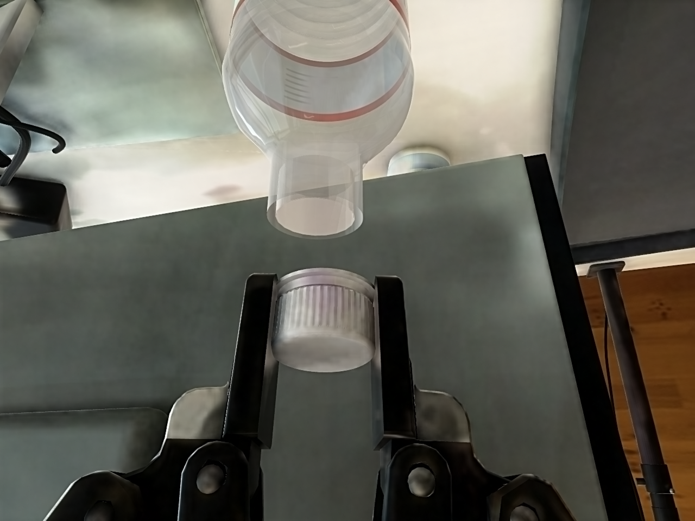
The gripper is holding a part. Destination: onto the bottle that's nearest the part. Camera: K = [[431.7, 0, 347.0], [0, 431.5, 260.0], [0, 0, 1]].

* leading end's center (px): (324, 295)
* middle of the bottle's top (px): (315, 218)
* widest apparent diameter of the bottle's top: 79 px
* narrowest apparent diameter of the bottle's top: 38 px
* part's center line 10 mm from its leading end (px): (323, 330)
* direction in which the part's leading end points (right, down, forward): [0.00, -0.83, 0.56]
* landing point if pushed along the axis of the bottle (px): (326, 218)
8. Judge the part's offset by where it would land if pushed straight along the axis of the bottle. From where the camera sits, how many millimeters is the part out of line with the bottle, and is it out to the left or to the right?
3.2 mm, to the right
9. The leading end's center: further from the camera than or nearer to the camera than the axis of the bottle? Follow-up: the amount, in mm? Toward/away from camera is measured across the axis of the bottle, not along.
nearer, 0.4 mm
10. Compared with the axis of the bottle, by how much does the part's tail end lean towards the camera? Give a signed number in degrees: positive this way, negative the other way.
11.1
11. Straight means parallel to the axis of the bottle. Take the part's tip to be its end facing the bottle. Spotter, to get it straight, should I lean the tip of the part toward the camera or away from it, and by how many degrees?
Toward the camera, 11.1°
